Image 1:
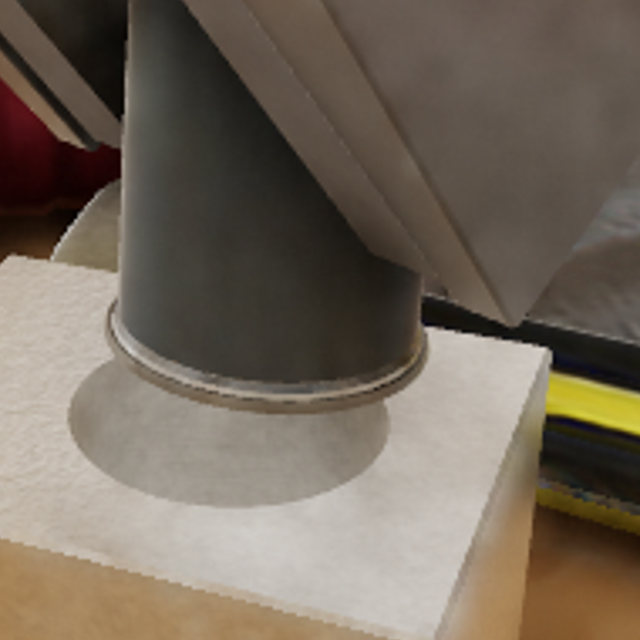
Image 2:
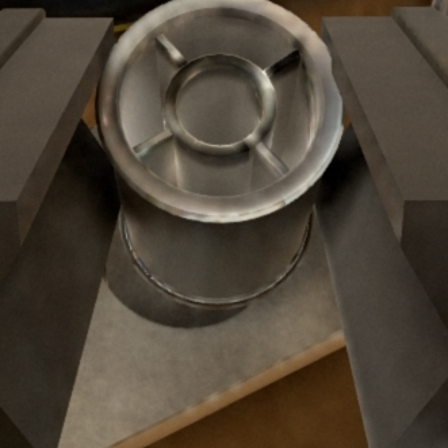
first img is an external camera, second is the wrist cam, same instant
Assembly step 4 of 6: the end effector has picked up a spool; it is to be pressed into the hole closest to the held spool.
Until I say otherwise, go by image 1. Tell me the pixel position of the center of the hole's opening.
(225, 414)
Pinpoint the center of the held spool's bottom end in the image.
(263, 335)
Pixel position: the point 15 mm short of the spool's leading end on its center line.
(277, 157)
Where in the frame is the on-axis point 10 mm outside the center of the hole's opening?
(227, 309)
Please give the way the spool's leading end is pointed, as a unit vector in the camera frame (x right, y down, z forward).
[0.02, 0.91, 0.42]
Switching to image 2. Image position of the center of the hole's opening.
(187, 234)
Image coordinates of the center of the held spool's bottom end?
(216, 216)
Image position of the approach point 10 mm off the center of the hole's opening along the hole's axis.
(186, 216)
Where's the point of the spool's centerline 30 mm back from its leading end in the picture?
(219, 116)
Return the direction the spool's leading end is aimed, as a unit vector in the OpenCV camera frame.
[0.00, 0.26, 0.97]
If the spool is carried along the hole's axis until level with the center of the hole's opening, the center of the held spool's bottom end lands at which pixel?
(215, 233)
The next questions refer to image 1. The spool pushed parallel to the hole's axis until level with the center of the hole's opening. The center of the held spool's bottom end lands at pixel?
(261, 432)
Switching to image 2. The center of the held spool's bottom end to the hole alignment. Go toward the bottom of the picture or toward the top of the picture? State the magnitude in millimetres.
down, 0.2 mm
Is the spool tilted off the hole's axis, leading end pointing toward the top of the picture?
no
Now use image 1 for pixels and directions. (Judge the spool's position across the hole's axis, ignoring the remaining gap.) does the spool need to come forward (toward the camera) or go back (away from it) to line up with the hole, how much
back, 2.6 mm
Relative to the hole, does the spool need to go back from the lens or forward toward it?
Back from the lens, 2.6 mm.
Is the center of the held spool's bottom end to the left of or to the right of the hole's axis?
right
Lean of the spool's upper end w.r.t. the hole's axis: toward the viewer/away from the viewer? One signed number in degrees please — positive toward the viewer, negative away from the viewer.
-3
